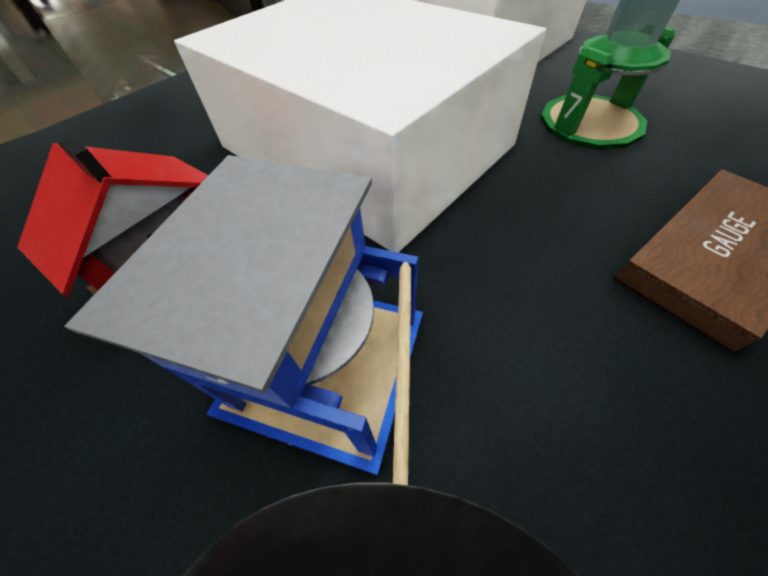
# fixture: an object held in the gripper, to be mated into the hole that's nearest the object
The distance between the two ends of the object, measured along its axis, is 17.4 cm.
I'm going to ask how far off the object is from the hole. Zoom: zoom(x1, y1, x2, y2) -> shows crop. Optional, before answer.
zoom(360, 210, 460, 310)
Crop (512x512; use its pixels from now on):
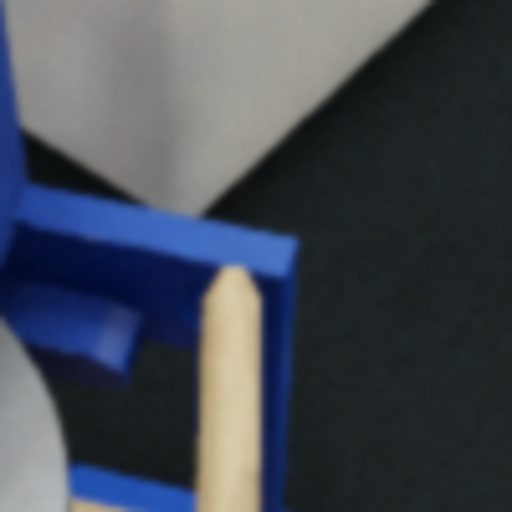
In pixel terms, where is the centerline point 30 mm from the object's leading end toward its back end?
x=228, y=464
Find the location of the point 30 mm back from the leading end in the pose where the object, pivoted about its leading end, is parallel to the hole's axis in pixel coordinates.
x=173, y=444
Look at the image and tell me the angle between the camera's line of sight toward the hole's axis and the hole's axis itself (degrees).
54 deg
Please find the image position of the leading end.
x=233, y=270
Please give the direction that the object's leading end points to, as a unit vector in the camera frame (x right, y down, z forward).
[0.05, -0.89, 0.45]
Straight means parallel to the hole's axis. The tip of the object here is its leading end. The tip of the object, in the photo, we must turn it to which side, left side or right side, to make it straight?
right
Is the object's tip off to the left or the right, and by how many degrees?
The left, 15°
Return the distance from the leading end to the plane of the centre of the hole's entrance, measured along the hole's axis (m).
0.0052 m
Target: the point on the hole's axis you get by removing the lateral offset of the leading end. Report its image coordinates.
x=204, y=337
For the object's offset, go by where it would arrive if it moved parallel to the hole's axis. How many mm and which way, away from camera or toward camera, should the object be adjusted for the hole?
18.0 mm away from the camera.
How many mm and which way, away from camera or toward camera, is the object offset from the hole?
18.0 mm toward the camera.
